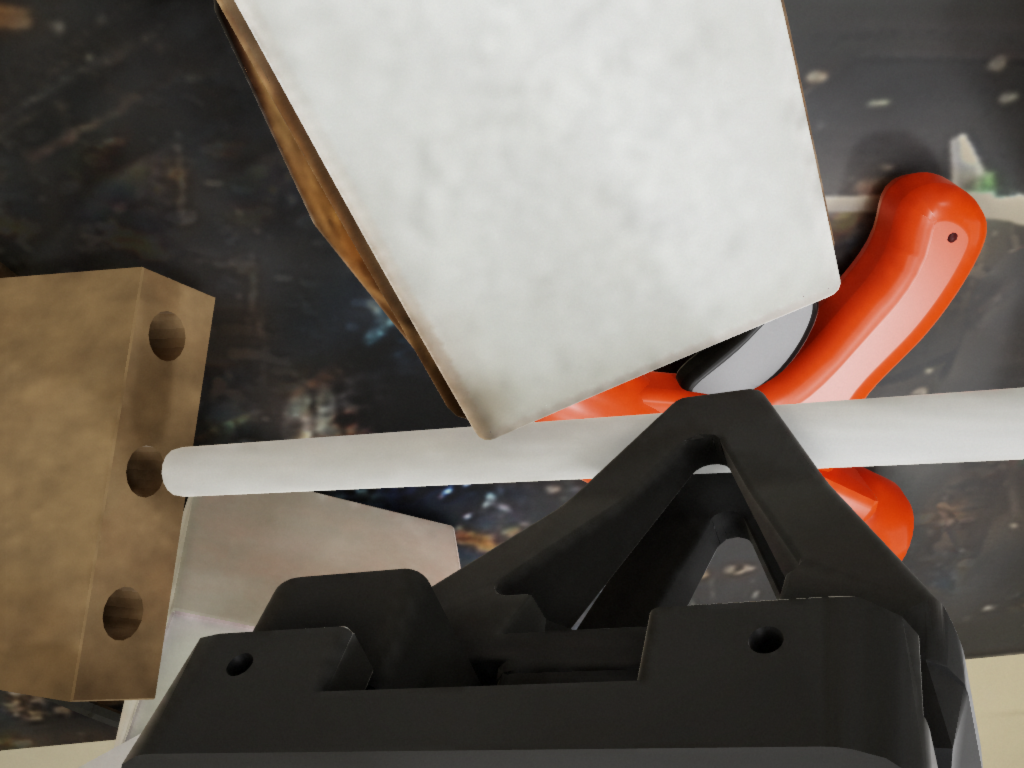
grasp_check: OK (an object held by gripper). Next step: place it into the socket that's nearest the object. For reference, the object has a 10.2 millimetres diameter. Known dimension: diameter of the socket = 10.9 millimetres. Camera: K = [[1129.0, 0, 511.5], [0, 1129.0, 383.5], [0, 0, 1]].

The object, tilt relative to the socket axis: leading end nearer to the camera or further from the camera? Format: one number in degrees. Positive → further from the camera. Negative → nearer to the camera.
0
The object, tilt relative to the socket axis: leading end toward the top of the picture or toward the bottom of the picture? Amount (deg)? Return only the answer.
4 degrees down
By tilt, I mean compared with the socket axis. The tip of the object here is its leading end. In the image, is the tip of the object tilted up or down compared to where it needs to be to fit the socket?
down
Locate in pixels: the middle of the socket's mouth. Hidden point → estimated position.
(145,471)
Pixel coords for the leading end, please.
(178,472)
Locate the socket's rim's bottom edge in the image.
(144,497)
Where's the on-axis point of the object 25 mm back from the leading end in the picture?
(273,466)
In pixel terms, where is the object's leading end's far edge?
(196,472)
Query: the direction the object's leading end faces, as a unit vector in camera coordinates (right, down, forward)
[-0.89, 0.08, 0.45]
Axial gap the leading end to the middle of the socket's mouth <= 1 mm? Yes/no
No
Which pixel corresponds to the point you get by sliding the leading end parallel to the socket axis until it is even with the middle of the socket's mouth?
(145,471)
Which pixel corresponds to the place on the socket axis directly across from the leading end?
(179,472)
